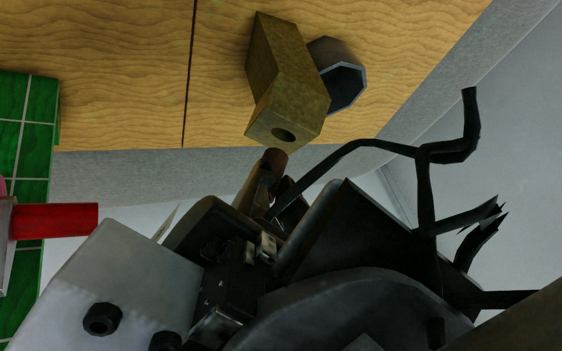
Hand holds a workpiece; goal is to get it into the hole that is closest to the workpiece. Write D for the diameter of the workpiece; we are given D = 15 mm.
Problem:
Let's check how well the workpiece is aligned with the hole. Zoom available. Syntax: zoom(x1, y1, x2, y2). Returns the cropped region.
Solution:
zoom(240, 100, 340, 200)
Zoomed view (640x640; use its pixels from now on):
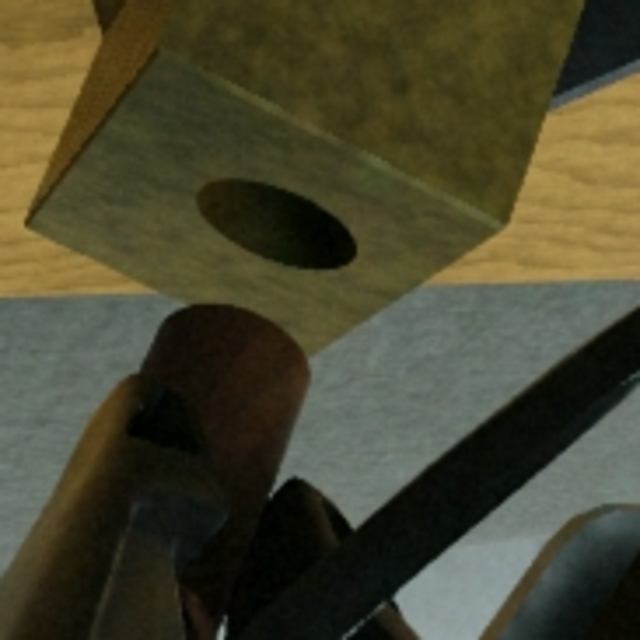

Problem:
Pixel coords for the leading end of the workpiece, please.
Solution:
[233, 361]

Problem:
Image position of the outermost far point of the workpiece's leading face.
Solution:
[214, 409]

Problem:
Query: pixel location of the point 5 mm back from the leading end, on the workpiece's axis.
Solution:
[217, 399]

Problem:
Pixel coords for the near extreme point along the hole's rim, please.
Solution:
[289, 191]

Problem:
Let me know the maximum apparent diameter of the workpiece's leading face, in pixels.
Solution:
164

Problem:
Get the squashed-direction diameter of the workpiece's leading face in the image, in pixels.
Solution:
107

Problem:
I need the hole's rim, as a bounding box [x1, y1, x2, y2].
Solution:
[196, 179, 357, 270]

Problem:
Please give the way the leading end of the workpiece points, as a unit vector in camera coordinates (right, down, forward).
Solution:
[0.28, -0.74, 0.61]

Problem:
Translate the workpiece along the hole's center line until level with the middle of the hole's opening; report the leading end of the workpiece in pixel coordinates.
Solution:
[292, 206]

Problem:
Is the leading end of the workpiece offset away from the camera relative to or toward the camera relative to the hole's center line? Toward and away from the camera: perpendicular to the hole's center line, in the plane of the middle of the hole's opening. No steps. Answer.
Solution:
Toward

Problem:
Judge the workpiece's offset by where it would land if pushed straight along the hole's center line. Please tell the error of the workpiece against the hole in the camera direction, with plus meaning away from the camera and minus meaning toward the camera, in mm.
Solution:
-5 mm

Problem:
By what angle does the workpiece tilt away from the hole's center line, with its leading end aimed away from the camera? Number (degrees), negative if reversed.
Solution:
+20

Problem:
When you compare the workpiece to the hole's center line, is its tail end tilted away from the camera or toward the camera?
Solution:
Toward

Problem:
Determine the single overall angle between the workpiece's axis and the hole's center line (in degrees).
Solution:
20
